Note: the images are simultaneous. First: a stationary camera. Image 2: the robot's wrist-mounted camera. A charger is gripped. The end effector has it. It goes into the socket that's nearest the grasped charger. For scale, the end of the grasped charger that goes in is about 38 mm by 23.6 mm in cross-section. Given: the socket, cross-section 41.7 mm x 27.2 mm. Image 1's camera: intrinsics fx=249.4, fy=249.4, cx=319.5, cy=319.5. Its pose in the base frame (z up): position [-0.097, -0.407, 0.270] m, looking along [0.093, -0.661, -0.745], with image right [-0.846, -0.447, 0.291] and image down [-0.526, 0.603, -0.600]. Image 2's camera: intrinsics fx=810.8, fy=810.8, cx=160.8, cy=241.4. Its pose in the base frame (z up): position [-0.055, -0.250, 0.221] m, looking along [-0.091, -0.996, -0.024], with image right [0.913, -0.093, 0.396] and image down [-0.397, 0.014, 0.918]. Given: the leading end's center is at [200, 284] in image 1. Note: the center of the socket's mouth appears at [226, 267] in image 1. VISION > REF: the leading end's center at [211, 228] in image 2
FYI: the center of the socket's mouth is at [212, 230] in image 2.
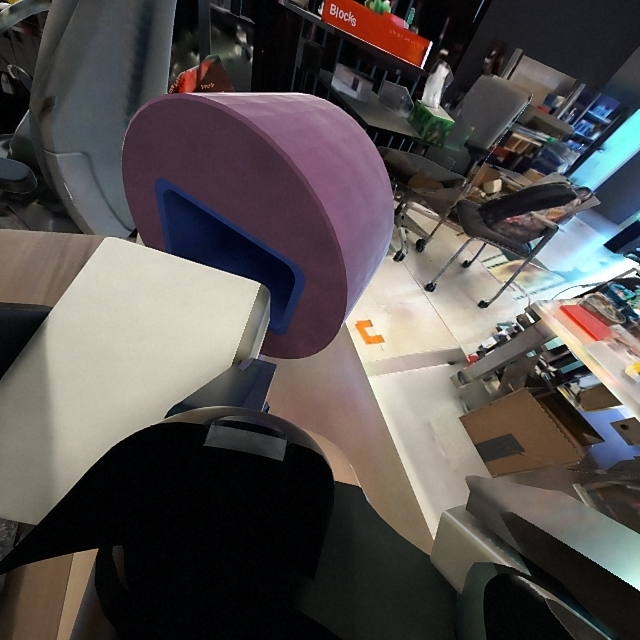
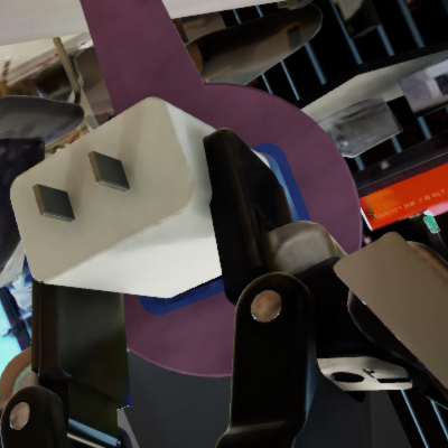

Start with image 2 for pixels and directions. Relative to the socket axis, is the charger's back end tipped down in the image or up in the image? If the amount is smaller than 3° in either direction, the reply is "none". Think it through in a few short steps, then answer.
Leading end at [211, 228]
50 mm back along its center line: [90, 190]
If it were straight, that would be at [202, 227]
The difference has a component of 38.2 px up in the image
At about 5.61 px/mm, that's 38.2 / 5.61 = 6.8 mm
Its back end leans asin(6.8 / 50) = 8° that way, so its leading end points down in the image
So: up

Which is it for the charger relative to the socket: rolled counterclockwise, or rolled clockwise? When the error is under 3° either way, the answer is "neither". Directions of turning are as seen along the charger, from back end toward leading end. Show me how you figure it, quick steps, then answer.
Across its leading end, its midline runs from [195, 184] to [227, 273]
Matched to the socket, that would run from [196, 184] to [227, 274]
So it's rolled about 1° counterclockwise
So: neither

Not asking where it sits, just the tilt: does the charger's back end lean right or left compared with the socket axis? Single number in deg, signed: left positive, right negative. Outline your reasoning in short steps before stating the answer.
Leading end at [211, 228]
50 mm back along its center line: [90, 190]
If it were straight, that would be at [202, 227]
The difference has a component of 115.1 px left
At about 5.57 px/mm, that's 115.1 / 5.57 = 20.7 mm
Its back end leans asin(20.7 / 50) = 24° that way, so its leading end points right
So: 24

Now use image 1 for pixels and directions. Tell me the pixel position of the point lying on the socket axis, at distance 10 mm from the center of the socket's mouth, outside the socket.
[199, 285]

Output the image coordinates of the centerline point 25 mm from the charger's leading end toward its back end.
[153, 379]

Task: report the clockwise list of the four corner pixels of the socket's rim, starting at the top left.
[160, 182], [299, 270], [278, 333], [173, 264]

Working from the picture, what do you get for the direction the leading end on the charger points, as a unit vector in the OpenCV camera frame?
[0.21, -0.89, 0.41]

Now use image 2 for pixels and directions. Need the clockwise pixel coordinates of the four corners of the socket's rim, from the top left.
[114, 211], [270, 147], [312, 250], [155, 312]

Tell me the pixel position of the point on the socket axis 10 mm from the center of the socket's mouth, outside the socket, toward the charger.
[211, 230]

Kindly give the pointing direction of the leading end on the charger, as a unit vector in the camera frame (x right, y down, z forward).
[0.50, 0.12, 0.86]

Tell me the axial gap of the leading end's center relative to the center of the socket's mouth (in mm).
9.4

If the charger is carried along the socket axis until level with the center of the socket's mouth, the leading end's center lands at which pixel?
[212, 228]

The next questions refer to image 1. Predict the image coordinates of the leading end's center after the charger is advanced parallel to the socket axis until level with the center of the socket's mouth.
[225, 267]

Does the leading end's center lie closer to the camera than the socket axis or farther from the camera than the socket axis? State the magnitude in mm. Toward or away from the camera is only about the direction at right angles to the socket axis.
0.4 mm farther
